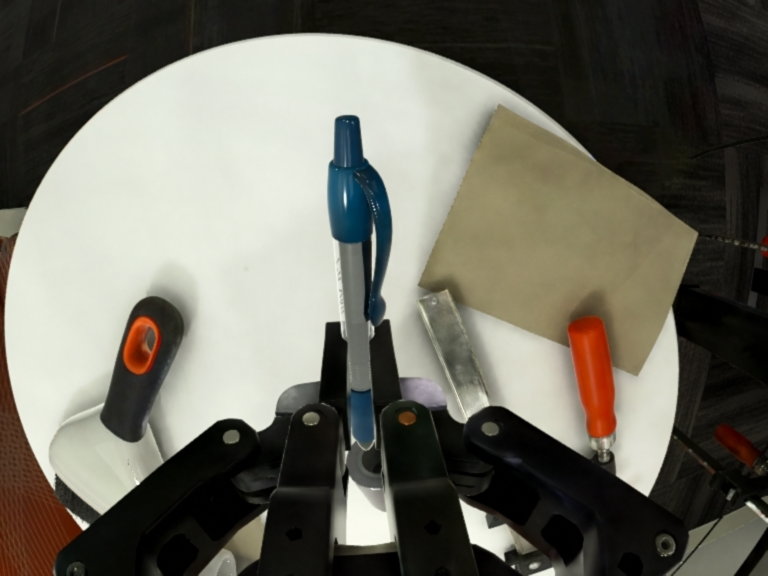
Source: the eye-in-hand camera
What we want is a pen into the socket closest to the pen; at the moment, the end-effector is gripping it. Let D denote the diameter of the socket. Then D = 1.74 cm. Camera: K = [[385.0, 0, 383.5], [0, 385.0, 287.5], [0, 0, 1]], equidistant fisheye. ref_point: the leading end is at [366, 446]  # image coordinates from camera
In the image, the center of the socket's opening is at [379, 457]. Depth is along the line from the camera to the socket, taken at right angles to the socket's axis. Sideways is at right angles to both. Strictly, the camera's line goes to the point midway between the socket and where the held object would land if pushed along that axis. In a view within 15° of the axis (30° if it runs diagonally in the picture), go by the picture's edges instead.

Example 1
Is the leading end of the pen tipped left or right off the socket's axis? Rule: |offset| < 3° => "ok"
Left
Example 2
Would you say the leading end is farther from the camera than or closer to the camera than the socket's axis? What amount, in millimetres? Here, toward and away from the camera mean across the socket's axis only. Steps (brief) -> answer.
Leading end at [366, 446], socket at [379, 457]
Gap along the axis ≈ 8.1 mm
Pushed straight in, it lands at [370, 454]
Its miss has a component of 6.5 px farther from the camera
Scale that way ≈ 1.76 px/mm
Offset = 6.5 / 1.76 = 3.7 mm
Answer: Farther, 3.7 mm
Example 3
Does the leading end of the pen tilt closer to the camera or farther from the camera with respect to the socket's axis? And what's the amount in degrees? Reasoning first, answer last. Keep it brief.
Leading end at [366, 446]
50 mm back along its center line: [362, 386]
If it were straight, that would be at [330, 380]
The difference has a component of 17.1 px closer to the camera
At about 2.01 px/mm, that's 17.1 / 2.01 = 8.5 mm
Its tail end leans asin(8.5 / 50) = 10° that way, so its leading end points farther from the camera
Answer: Farther, 10°
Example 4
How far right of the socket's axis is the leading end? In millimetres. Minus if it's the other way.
-2.9
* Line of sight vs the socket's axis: 31°
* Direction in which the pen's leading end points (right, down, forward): [-0.01, 0.76, 0.66]
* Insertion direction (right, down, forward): [0.23, 0.78, 0.58]
